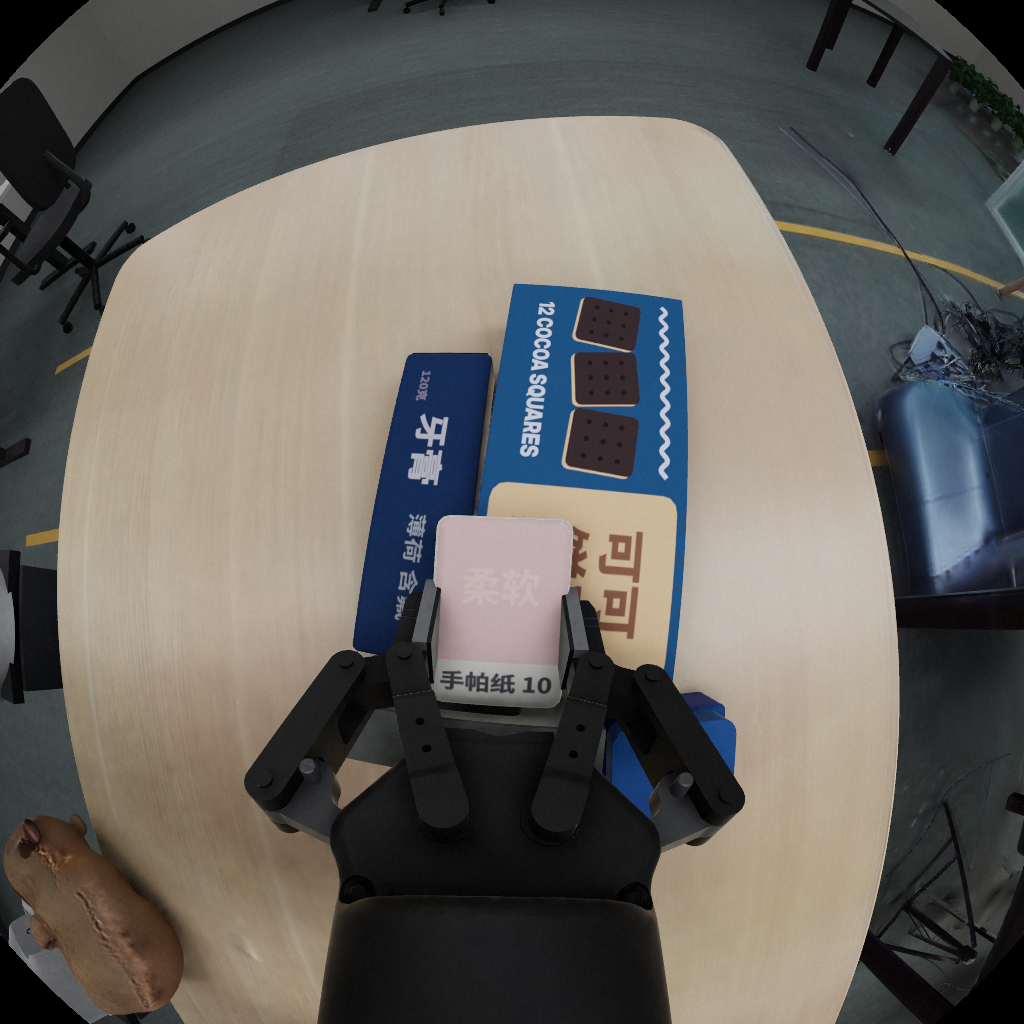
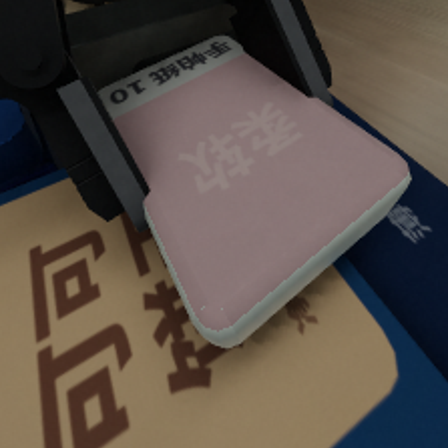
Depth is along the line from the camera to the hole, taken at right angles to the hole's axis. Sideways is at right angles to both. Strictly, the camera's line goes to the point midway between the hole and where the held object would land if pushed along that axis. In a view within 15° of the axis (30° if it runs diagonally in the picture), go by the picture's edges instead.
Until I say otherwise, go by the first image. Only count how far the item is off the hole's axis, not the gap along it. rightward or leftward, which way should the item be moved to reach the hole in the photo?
leftward

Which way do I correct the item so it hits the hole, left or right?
left

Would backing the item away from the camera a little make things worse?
No

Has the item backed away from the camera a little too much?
No
